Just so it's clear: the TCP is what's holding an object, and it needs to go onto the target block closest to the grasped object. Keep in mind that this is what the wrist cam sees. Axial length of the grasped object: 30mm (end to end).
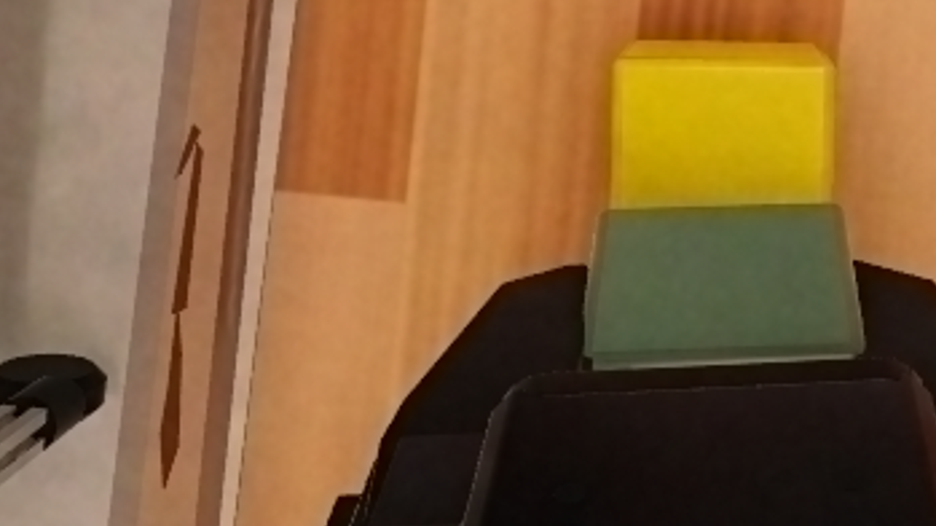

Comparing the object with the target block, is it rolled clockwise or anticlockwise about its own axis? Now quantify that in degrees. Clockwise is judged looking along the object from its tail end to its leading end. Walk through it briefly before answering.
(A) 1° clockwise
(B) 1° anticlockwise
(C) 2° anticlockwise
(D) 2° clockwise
Across its leading end, its midline runs from [602, 308] to [843, 300]
Matched to the target block, that would run from [602, 304] to [843, 304]
So it's rolled about 2° anticlockwise
Answer: C

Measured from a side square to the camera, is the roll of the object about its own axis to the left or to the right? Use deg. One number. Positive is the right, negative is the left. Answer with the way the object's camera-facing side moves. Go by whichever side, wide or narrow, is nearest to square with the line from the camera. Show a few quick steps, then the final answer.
Across its leading end, its midline runs from [602, 308] to [843, 300]
Square to the camera, that would run from [602, 307] to [843, 301]
So it's rolled about 1° to the left
Answer: -1

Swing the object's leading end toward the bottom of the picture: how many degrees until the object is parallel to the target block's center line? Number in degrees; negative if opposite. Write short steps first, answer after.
Leading end at [723, 304]
10 mm back along its center line: [723, 357]
If it were straight, that would be at [722, 328]
The difference has a component of 30.3 px toward the bottom of the picture
At about 8.95 px/mm, that's 30.3 / 8.95 = 3.4 mm
Its tail end leans asin(3.4 / 10) = 20° that way, so its leading end points toward the top of the picture
Answer: +20

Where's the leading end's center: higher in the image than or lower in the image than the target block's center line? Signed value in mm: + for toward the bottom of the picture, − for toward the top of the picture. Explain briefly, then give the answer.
Leading end at [723, 304], target block at [722, 168]
Gap along the axis ≈ 18.1 mm
Pushed straight on, it lands at [724, 266]
Its miss has a component of 98.2 px toward the bottom of the picture
Scale that way ≈ 7.73 px/mm
Offset = 98.2 / 7.73 = 12.7 mm
Answer: +12.7

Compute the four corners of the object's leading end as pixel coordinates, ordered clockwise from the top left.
[596, 203], [844, 196], [841, 398], [607, 407]

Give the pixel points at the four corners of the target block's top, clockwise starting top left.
[611, 56], [836, 60], [831, 278], [607, 277]

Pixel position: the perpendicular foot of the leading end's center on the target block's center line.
[721, 196]
